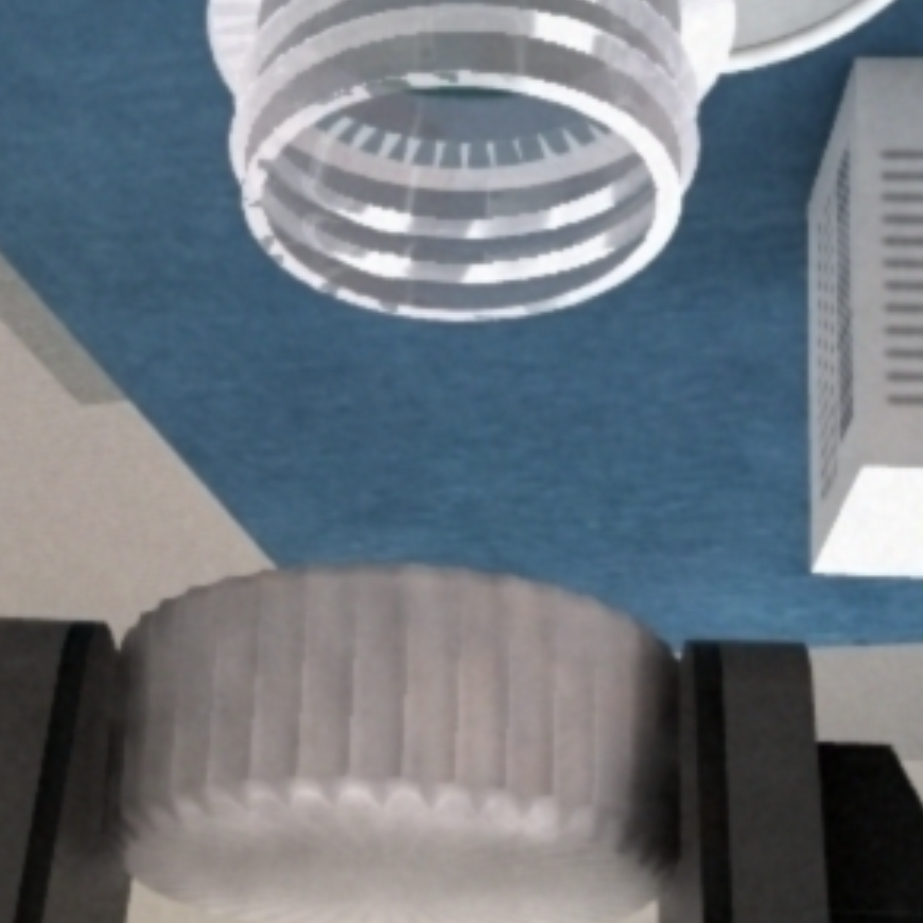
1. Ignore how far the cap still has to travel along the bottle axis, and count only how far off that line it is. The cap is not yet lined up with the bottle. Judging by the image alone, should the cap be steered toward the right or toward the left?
Toward the right

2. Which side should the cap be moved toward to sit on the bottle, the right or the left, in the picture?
right

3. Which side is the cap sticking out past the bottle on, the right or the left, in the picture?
left

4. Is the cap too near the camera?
No

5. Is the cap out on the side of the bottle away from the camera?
Yes
